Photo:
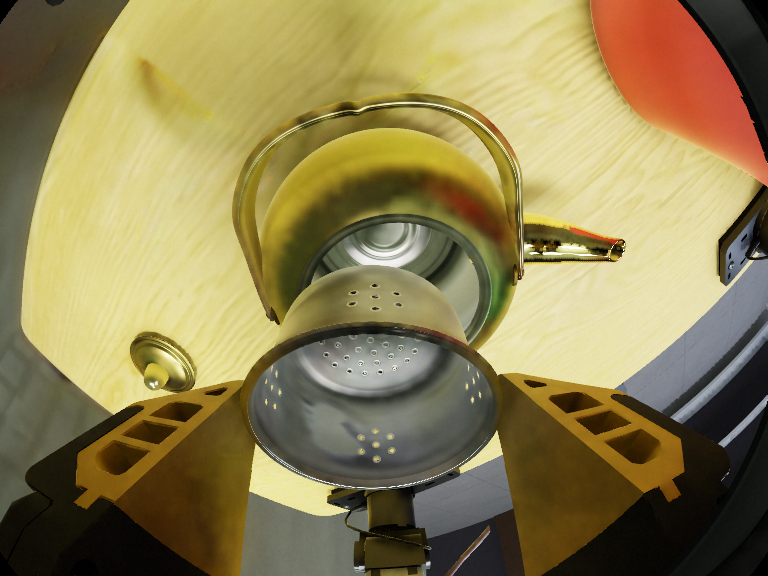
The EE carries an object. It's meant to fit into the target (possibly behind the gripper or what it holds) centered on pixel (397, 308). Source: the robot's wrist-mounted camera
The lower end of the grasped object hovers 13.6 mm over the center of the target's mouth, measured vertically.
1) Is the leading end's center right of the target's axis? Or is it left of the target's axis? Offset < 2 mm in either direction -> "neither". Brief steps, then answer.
Leading end at (371, 339), target at (397, 308)
Gap along the axis ≈ 13.6 mm
Pushed straight in, it lands at (370, 317)
Its miss has a component of 28.0 px left
Scale that way ≈ 2.47 px/mm
Offset = 28.0 / 2.47 = 11.3 mm
Final answer: Left
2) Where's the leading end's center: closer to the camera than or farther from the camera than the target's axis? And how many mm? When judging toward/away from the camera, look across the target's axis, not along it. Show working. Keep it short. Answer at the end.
Leading end at (371, 339), target at (397, 308)
Gap along the axis ≈ 13.6 mm
Pushed straight in, it lands at (370, 317)
Its miss has a component of 6.6 px farther from the camera
Scale that way ≈ 1.97 px/mm
Offset = 6.6 / 1.97 = 3.4 mm
Final answer: Farther, 3.4 mm
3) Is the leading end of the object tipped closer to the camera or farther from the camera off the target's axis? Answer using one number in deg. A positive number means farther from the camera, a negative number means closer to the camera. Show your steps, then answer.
If it were straight, the object would be seen about 41° from end-on
It's seen about 38° from end-on
Its tail end leans 41 - 38 = 3° closer to the camera, so its leading end points farther from the camera
Final answer: 3
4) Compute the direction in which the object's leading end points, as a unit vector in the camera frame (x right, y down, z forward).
[-0.05, -0.48, 0.88]
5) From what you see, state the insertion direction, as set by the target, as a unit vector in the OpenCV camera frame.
[-0.05, -0.53, 0.84]
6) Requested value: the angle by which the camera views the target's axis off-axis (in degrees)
36 deg
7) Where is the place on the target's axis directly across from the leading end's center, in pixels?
(401, 329)
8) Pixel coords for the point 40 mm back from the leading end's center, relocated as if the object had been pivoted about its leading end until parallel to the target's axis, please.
(375, 430)
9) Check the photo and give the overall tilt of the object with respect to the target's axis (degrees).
4 deg
